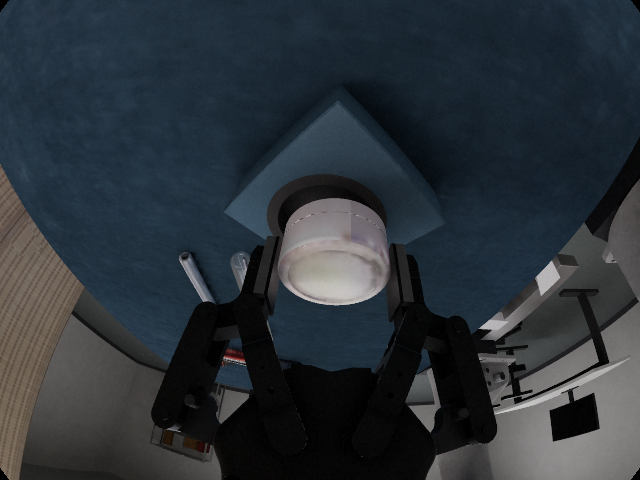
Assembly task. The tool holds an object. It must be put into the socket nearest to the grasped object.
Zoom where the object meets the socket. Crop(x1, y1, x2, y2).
crop(240, 150, 450, 360)
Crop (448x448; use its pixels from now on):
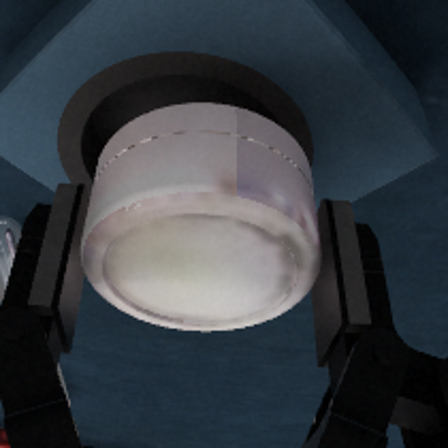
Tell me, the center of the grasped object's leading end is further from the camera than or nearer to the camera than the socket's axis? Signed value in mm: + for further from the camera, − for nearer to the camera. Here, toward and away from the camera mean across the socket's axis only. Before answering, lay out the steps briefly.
Leading end at [203, 182], socket at [183, 159]
Gap along the axis ≈ 14.9 mm
Pushed straight in, it lands at [206, 146]
Its miss has a component of 15.0 px nearer to the camera
Scale that way ≈ 2.41 px/mm
Offset = 15.0 / 2.41 = 6.2 mm
Answer: -6.2
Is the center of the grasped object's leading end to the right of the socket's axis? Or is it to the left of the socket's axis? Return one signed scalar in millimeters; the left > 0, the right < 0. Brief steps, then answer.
Leading end at [203, 182], socket at [183, 159]
Gap along the axis ≈ 14.9 mm
Pushed straight in, it lands at [206, 146]
Its miss has a component of 21.1 px to the right
Scale that way ≈ 3.34 px/mm
Offset = 21.1 / 3.34 = 6.3 mm
Answer: -6.3
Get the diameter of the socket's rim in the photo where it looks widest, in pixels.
208 px
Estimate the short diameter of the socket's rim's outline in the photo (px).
150 px
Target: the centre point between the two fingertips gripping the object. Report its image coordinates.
[202, 220]
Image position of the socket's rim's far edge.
[179, 225]
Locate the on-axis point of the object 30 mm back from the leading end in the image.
[200, 271]
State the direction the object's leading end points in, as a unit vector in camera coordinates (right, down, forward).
[0.07, -0.74, 0.67]
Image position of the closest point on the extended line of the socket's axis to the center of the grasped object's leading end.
[180, 195]
